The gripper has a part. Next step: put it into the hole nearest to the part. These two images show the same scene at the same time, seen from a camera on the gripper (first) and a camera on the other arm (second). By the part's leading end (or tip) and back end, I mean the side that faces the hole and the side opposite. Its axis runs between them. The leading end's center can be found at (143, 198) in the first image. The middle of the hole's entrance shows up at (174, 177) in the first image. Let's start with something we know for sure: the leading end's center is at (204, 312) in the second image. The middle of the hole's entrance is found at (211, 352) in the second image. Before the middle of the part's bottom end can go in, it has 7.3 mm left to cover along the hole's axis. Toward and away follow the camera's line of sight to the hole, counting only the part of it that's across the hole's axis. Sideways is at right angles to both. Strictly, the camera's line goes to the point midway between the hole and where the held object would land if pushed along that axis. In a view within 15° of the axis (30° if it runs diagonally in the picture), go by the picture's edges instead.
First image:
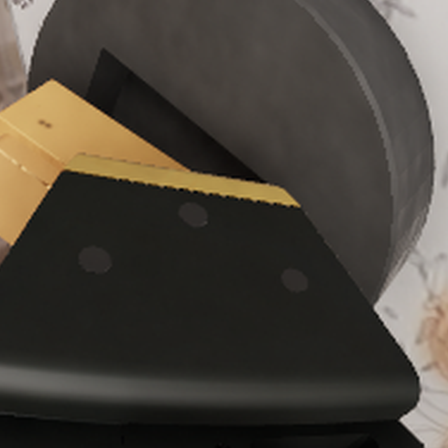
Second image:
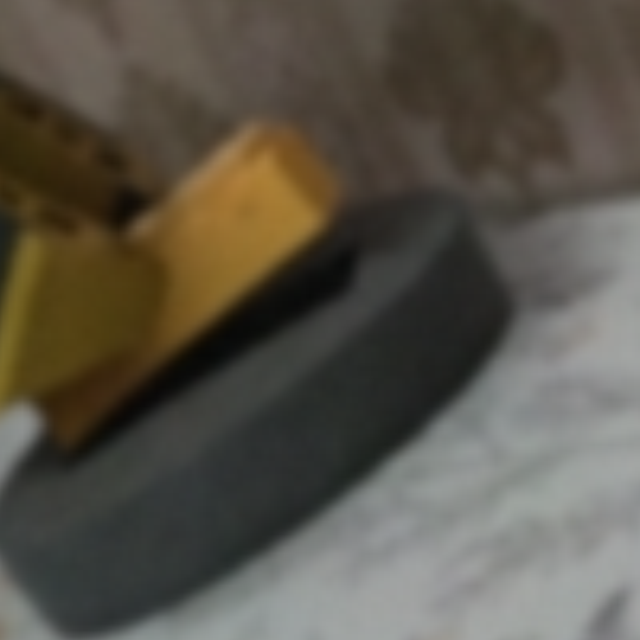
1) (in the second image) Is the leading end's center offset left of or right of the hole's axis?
Right

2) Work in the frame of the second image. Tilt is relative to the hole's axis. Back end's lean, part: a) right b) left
b

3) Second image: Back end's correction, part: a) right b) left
a

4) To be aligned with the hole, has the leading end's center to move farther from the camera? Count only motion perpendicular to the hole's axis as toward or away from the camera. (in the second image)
No

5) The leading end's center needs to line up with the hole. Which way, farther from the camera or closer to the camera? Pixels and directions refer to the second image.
Closer
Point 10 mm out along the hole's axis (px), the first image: (147, 192)
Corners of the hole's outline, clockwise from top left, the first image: (102, 46), (311, 219), (246, 307), (69, 144)
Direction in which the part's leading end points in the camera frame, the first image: [0.49, -0.46, 0.74]
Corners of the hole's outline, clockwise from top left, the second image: (85, 413), (362, 238), (352, 290), (62, 477)
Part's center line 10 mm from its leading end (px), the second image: (174, 280)
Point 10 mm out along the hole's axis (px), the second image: (189, 315)
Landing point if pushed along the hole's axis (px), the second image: (220, 339)
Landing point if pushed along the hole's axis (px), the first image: (163, 187)
